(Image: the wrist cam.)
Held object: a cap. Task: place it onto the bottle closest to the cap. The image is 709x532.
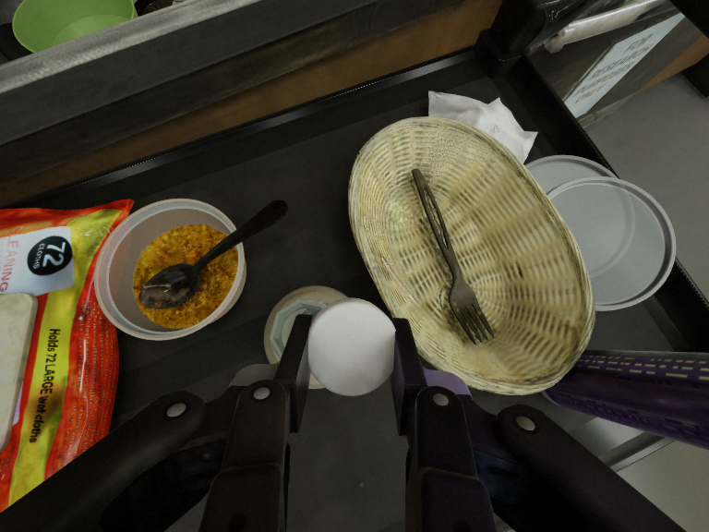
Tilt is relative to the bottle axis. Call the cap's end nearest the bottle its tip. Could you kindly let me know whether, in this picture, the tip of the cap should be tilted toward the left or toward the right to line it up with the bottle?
The tip should be tilted toward the right.
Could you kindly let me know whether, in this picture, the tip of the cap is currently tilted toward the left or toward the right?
The tip is tilted toward the left.
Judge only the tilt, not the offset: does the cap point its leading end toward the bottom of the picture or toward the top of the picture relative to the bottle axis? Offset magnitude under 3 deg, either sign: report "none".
up
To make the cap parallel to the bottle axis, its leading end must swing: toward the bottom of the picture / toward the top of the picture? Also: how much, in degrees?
down, 13 deg
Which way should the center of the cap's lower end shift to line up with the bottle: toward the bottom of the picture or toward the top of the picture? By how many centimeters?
up, 0.3 cm
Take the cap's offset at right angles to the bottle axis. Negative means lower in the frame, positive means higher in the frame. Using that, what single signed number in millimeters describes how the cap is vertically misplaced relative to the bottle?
-3 mm
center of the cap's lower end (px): (350, 340)
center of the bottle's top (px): (303, 332)
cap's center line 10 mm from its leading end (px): (352, 346)
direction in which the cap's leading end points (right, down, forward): [-0.07, 0.04, 1.00]
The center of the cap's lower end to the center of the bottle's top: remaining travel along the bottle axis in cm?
Unclear from nearly end-on: about 0 to 0.9 cm. A look from the side would settle it.
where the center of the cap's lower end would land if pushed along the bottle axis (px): (350, 340)
